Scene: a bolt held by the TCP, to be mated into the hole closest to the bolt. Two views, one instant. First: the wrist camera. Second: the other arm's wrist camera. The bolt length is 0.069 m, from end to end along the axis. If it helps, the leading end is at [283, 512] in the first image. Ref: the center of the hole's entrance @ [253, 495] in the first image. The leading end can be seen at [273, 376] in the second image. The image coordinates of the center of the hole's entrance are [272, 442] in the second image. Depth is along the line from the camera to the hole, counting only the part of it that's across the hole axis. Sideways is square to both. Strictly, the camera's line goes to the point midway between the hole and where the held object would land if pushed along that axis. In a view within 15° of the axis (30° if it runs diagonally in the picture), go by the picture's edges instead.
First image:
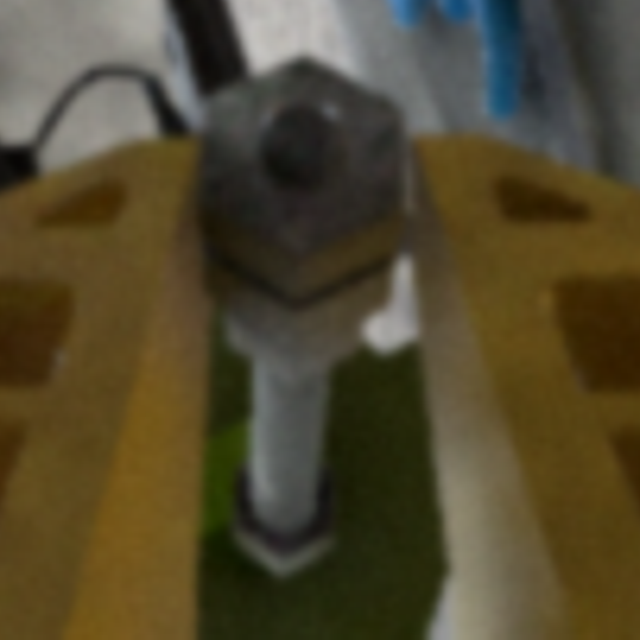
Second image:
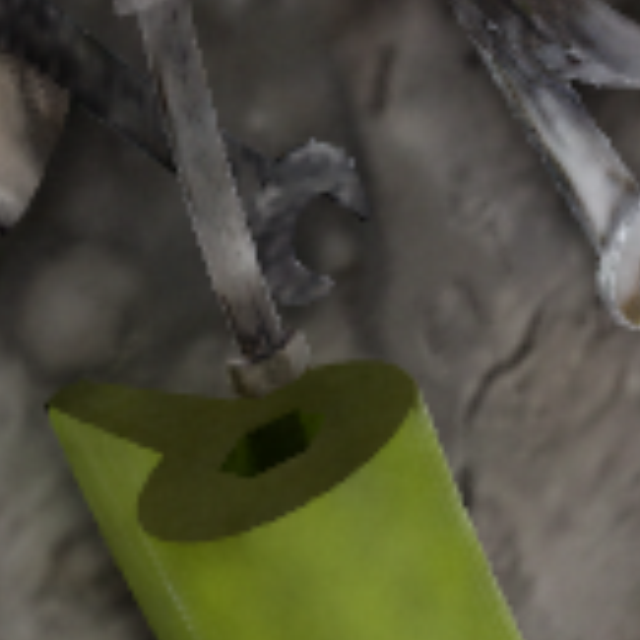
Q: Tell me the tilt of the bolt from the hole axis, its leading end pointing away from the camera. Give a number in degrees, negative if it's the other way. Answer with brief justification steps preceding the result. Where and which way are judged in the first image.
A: If it were straight, the bolt would be seen about 16° from end-on
It's seen about 18° from end-on
Its back end leans 18 - 16 = 2° away from the camera, so its leading end points towards the camera
Final answer: -2
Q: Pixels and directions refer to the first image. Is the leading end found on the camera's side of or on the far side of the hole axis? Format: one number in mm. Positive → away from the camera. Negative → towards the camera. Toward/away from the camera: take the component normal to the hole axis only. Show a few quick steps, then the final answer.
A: The first image: leading end at [283, 512], hole at [253, 495]
The second image: leading end at [273, 376], hole at [272, 442]
Let g be the gap along the axis, d the offset away from the first image's camera, and s the offset to the right in the first image
s ≈ 3.1 mm
In the first image it looks -1.4 mm out along the axis: 0.29 g + 0.96 d - 0.03 s = -1.4
In the second image it looks 6.8 mm out along the axis: 0.93 g + 0.01 d + 0.36 s = 6.8
Solving: g = 6.1 mm, d = -3.2 mm
Final answer: -3.2
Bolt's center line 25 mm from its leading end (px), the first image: [288, 410]
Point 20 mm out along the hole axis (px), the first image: [254, 423]
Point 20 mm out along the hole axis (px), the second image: [213, 282]
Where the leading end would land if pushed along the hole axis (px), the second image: [291, 423]
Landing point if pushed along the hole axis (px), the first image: [282, 532]
